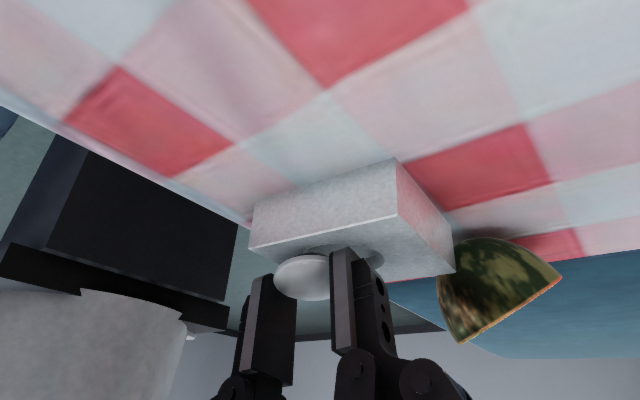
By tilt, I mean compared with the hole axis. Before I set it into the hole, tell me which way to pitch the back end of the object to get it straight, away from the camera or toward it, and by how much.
Away from the camera by 13°

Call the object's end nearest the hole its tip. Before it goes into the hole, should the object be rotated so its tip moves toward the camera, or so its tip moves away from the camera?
It should be rotated so its tip moves toward the camera.

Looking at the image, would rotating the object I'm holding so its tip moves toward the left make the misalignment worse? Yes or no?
Yes

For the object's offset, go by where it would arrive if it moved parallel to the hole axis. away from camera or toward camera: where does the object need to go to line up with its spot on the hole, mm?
toward camera, 1.9 mm

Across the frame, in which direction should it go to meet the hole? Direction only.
right
